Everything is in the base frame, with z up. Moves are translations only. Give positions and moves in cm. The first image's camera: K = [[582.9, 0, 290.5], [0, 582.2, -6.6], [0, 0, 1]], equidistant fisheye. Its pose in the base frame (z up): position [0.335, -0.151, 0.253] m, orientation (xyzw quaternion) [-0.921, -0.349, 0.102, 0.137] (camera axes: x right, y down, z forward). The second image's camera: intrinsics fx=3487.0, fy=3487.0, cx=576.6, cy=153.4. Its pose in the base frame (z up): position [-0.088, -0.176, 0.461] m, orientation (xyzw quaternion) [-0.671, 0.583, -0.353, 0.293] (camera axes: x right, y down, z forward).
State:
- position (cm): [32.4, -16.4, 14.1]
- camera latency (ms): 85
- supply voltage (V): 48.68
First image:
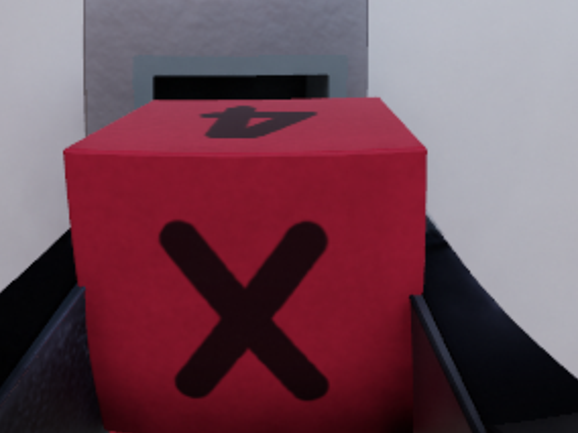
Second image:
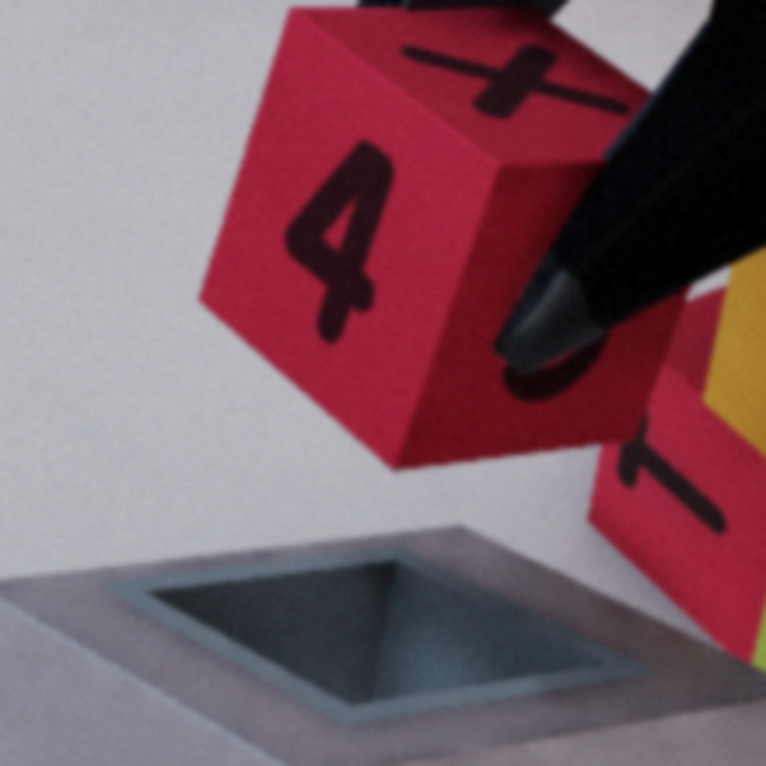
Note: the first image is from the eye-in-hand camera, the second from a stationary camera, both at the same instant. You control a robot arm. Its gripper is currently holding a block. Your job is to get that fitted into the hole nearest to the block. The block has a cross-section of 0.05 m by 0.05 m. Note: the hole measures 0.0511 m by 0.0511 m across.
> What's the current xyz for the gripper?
[32.4, -16.4, 14.1]
